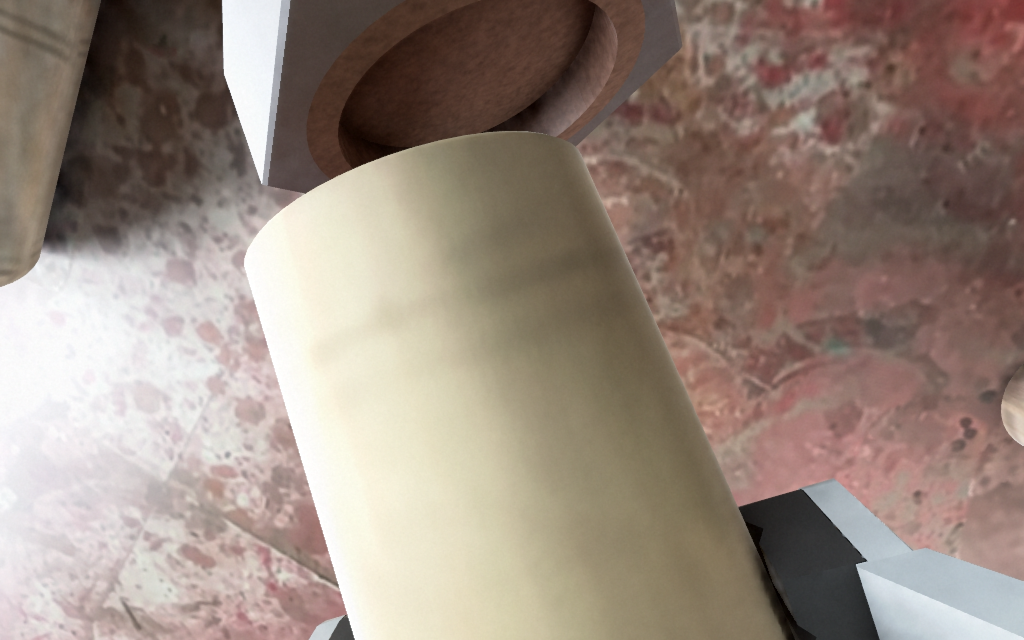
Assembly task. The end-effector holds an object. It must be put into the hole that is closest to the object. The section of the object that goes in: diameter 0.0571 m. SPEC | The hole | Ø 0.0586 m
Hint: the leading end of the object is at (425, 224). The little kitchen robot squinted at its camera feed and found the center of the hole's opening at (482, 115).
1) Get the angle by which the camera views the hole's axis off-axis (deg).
61.2 degrees
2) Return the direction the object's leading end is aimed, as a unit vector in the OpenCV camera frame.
[-0.35, -0.93, 0.05]
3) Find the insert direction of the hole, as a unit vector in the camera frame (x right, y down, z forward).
[-0.35, -0.93, 0.08]
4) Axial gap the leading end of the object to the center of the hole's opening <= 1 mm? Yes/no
no
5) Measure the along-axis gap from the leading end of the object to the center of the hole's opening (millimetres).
22.5 mm
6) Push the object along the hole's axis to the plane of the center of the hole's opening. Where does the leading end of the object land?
(381, 107)
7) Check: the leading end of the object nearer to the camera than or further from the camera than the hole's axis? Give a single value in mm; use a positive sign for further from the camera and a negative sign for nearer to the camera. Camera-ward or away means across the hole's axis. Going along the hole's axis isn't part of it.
-14.4
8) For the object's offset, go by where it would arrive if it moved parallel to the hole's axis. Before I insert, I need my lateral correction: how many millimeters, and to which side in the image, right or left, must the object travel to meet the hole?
17.2 mm, right
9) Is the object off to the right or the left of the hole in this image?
The left
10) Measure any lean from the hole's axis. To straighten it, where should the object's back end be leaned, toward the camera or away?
It should be leaned toward the camera.
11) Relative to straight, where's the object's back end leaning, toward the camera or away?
It's leaning away from the camera.
